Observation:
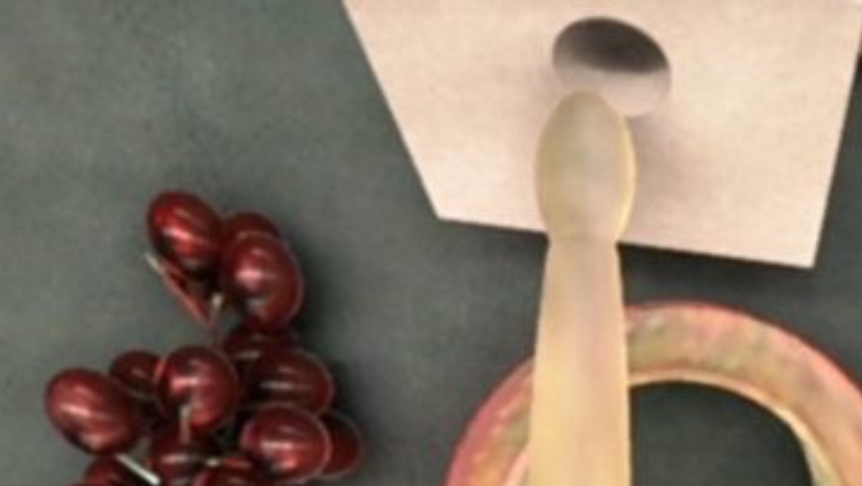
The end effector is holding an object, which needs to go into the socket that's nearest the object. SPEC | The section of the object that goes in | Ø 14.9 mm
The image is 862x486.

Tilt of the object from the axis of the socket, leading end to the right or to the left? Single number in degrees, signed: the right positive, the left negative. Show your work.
Leading end at [585, 91]
50 mm back along its center line: [579, 443]
If it were straight, that would be at [513, 413]
The difference has a component of 73.4 px to the right
At about 6.83 px/mm, that's 73.4 / 6.83 = 10.7 mm
Its tail end leans asin(10.7 / 50) = 12° that way, so its leading end points to the left
Answer: -12

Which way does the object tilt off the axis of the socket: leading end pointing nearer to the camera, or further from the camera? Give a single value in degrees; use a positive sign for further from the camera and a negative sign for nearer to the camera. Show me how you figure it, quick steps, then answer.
If it were straight, the object would be seen about 52° from end-on
It's seen about 66° from end-on
Its tail end leans 66 - 52 = 14° further from the camera, so its leading end points nearer to the camera
Answer: -14

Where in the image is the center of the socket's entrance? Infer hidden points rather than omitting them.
[611, 69]

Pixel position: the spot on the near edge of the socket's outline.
[623, 21]

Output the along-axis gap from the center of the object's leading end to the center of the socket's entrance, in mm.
4.6 mm

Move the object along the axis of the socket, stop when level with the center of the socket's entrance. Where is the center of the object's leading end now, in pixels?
[591, 63]

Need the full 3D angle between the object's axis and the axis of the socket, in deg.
19°
